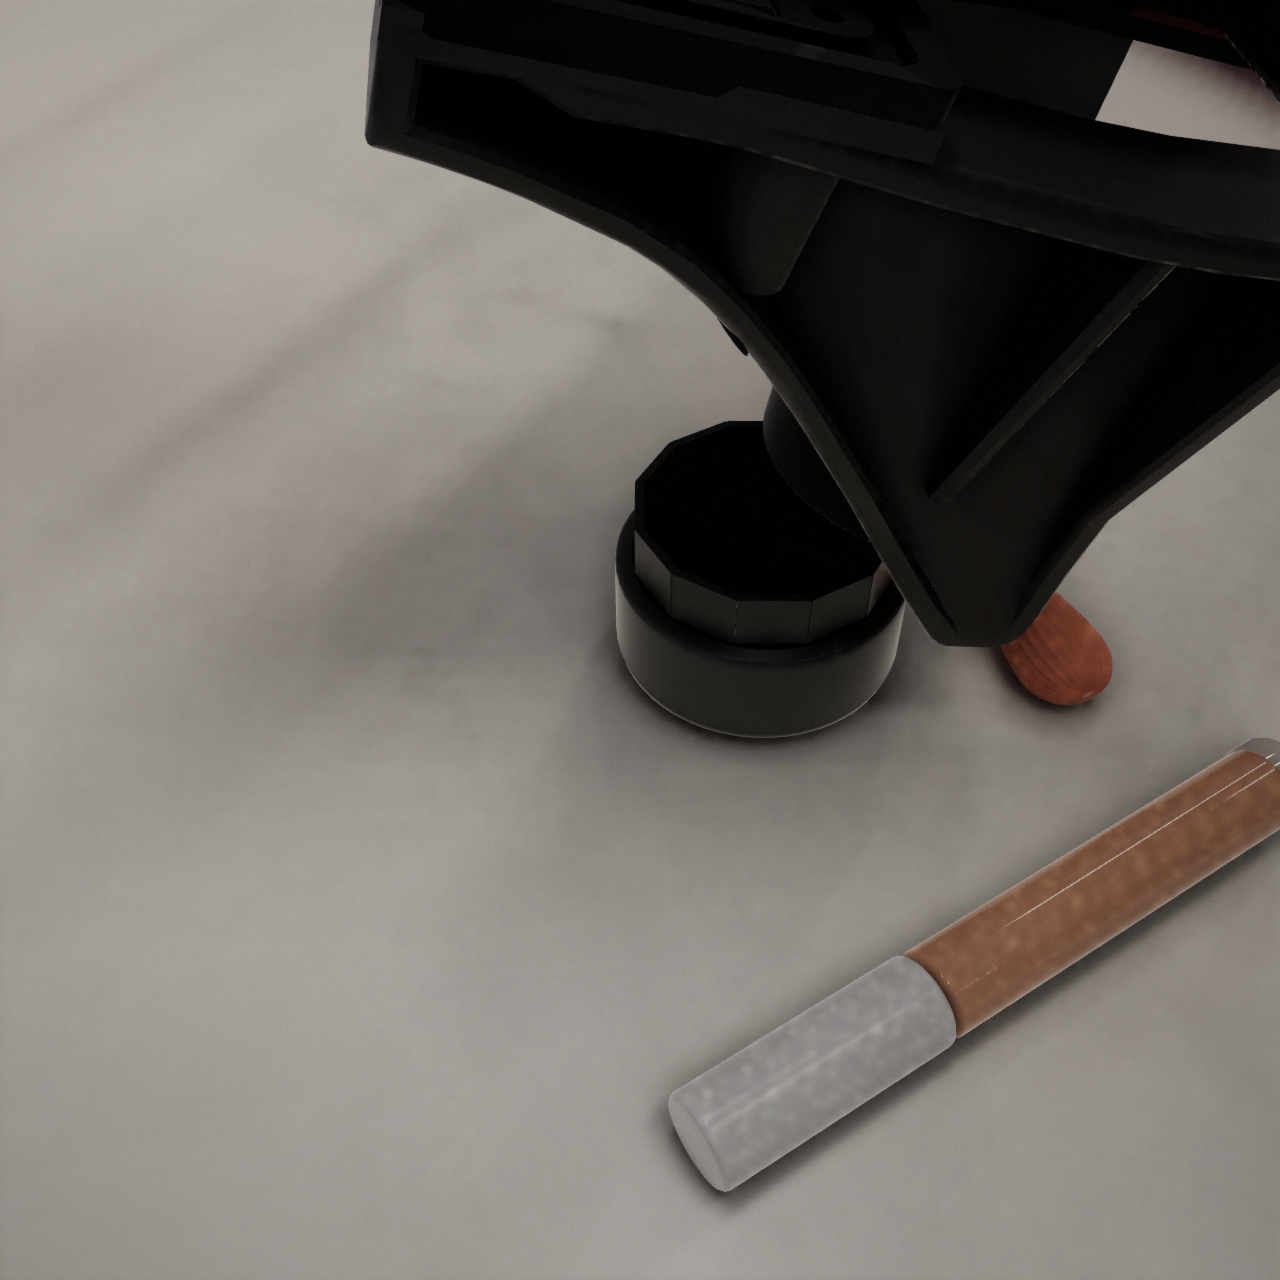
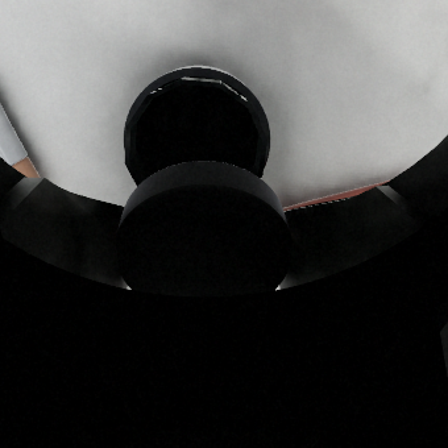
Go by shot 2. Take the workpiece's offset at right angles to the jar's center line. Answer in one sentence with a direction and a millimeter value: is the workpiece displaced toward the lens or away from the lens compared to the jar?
It is displaced 22 mm away from the lens.

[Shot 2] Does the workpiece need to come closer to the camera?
Yes.

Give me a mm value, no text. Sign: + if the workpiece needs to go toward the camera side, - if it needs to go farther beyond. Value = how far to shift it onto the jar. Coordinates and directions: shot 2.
22

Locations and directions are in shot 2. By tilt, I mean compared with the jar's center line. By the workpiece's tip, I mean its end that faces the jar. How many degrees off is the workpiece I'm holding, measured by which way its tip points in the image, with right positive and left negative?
-2.4°

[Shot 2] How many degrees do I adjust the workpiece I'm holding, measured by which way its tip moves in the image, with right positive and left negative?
2.4°

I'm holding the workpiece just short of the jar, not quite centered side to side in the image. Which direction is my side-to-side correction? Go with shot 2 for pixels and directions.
Leftward.

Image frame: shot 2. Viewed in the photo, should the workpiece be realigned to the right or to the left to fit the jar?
Left

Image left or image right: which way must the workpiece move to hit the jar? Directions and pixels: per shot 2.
Image left

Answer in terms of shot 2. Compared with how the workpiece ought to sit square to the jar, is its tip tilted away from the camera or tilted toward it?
Toward it
